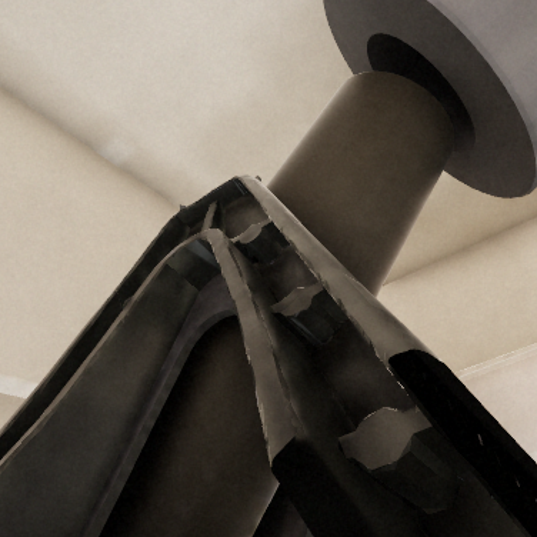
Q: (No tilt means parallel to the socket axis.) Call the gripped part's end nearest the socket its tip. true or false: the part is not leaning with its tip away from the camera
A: false
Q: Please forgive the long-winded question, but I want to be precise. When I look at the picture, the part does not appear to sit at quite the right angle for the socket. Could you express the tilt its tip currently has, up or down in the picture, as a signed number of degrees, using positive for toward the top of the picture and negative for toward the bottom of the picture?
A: +11°
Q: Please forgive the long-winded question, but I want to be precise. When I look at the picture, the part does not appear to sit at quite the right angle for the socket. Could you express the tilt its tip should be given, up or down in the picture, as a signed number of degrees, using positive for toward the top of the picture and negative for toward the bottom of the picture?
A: -11°
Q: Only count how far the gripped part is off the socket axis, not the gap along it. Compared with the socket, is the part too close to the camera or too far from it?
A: Too far
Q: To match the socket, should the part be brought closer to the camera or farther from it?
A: Closer
